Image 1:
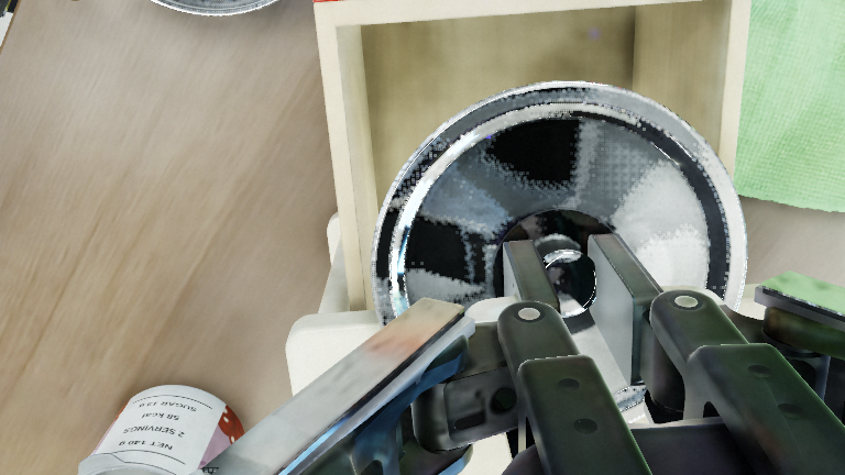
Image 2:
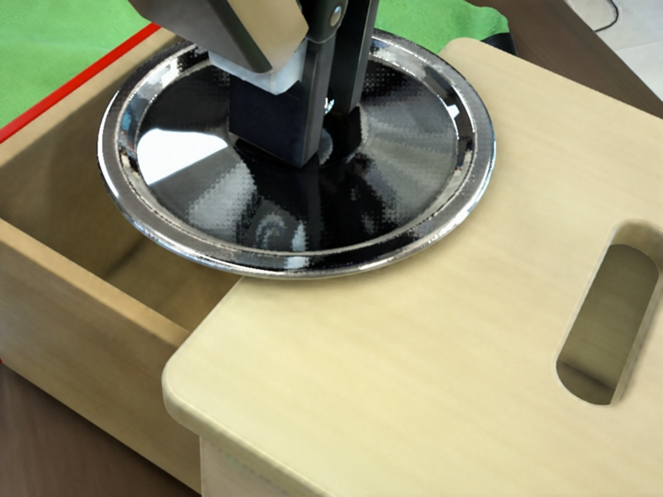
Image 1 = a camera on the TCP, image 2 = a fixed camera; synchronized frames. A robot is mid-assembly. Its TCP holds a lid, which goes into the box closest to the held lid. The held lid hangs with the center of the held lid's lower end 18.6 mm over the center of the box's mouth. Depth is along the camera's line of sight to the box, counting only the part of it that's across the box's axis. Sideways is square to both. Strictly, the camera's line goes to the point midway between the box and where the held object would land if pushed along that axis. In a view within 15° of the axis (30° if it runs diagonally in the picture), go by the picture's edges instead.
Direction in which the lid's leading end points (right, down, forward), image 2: [-0.02, 0.67, 0.75]
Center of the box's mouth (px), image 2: (261, 175)

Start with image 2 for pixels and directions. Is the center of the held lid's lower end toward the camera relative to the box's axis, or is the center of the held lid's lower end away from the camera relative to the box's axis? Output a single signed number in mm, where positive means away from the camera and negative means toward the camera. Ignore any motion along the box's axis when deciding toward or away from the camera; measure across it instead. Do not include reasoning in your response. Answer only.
-2.1

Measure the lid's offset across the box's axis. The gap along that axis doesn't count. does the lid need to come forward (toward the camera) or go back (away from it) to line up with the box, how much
back, 2.1 mm
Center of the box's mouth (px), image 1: (534, 217)
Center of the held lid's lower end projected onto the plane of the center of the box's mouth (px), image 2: (292, 184)

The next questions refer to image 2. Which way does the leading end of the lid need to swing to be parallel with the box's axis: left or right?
Left

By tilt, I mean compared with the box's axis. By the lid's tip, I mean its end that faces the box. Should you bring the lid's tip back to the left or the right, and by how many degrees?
The left, 6°
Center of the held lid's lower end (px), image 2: (297, 134)
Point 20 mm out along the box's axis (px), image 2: (265, 120)

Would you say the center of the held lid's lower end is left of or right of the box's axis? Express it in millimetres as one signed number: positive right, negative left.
8.5
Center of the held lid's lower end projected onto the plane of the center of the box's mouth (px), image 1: (543, 244)
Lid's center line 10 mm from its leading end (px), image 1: (563, 282)
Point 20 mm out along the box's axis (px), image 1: (548, 243)
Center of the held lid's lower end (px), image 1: (556, 270)
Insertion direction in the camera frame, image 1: [-0.01, -0.36, 0.93]

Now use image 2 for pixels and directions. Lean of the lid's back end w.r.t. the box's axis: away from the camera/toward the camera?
Away

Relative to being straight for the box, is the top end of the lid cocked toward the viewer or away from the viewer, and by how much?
Away from the viewer, 3°

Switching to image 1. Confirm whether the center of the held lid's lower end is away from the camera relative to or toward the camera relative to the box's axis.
Away

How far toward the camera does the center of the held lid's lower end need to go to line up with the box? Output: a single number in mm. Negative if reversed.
8.7
